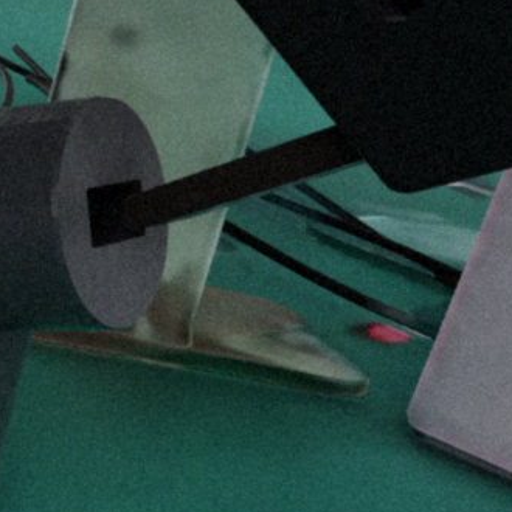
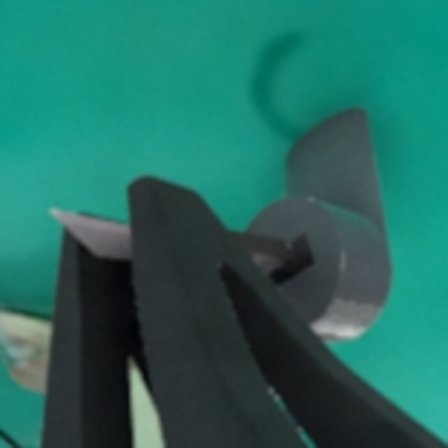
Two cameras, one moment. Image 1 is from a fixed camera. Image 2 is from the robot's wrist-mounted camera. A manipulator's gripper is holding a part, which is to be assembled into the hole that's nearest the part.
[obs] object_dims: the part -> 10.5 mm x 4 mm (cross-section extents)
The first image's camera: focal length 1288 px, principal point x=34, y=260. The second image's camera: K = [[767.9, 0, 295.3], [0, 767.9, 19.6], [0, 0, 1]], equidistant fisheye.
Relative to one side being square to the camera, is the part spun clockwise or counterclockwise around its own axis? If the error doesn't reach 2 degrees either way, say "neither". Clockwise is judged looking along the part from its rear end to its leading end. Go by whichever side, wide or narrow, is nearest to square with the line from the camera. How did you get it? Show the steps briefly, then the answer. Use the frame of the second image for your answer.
Across its leading end, its midline runs from x=264, y=252 to x=273, y=271
Square to the camera, that would run from x=270, y=251 to x=267, y=272
So it's rolled about 34° counterclockwise
Answer: Counterclockwise
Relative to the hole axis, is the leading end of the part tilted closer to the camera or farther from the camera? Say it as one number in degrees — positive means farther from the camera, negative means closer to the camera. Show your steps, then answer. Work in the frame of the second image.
If it were straight, the part would be seen about 42° from end-on
It's seen about 26° from end-on
Its rear end leans 42 - 26 = 16° closer to the camera, so its leading end points farther from the camera
Answer: 16
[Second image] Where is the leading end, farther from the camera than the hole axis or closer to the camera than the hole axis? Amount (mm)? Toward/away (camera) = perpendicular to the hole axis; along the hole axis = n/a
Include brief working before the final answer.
The second image: leading end at x=269, y=261, hole at x=284, y=264
The first image: leading end at x=148, y=211, hole at x=117, y=212
Let g be the gap along the axis, d the offset away from the second image's camera, and s the offset downward in the second image
s ≈ 0.2 mm
In the second image it looks 2.8 mm out along the axis: 0.65 g + 0.76 d = 2.8
In the first image it looks 3.6 mm out along the axis: 0.88 g + 0.39 d + 0.27 s = 3.6
Solving: g = 3.9 mm, d = 0.4 mm
Answer: Farther, 0.4 mm
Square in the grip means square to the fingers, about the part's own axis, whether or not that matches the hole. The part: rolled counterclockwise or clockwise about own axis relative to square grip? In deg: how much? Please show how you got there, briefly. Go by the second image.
Across its leading end, its midline runs from x=264, y=252 to x=273, y=271
Square in the fingers, that would run from x=264, y=252 to x=273, y=271
So it's rolled about 0°
Answer: 0 degrees
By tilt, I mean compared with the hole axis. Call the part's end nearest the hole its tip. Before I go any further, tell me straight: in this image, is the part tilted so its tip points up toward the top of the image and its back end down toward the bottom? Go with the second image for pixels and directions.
Yes
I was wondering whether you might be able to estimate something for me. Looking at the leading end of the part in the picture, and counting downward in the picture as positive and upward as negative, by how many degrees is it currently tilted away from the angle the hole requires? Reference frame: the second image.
-3°
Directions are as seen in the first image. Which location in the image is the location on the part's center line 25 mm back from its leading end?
x=337, y=149
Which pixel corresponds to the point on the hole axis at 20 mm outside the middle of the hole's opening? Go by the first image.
x=282, y=202
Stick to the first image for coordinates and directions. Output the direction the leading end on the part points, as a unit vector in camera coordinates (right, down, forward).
[-0.69, 0.22, 0.68]
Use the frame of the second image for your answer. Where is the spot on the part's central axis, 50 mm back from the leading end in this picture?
x=100, y=236
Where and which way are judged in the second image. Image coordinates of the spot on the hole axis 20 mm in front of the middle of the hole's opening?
x=208, y=245
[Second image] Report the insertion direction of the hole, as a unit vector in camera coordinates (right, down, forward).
[0.62, 0.39, 0.68]
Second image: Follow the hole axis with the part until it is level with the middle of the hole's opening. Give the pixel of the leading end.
x=282, y=265
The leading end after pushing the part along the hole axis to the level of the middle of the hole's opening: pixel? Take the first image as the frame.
x=119, y=212
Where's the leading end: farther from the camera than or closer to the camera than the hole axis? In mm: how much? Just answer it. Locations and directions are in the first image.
Farther, 0.5 mm
